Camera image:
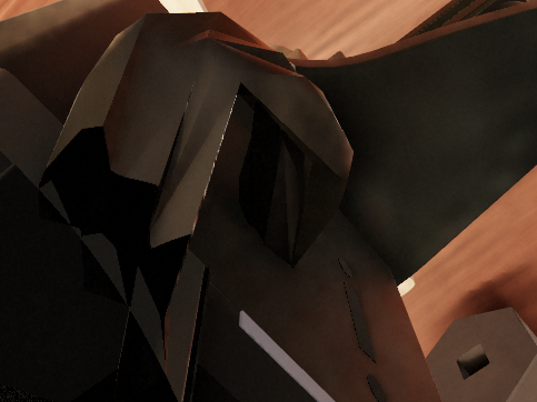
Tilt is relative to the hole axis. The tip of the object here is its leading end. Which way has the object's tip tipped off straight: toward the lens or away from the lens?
Away from the lens, by 8°.
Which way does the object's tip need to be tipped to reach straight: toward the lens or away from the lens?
Toward the lens, by 8°.
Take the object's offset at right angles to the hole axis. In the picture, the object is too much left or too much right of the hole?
Too much left
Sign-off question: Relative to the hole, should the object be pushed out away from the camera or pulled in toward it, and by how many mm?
In toward the camera, 3.5 mm
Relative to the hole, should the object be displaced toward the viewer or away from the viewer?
Toward the viewer
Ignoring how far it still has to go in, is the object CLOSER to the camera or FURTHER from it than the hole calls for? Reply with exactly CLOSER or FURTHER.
FURTHER
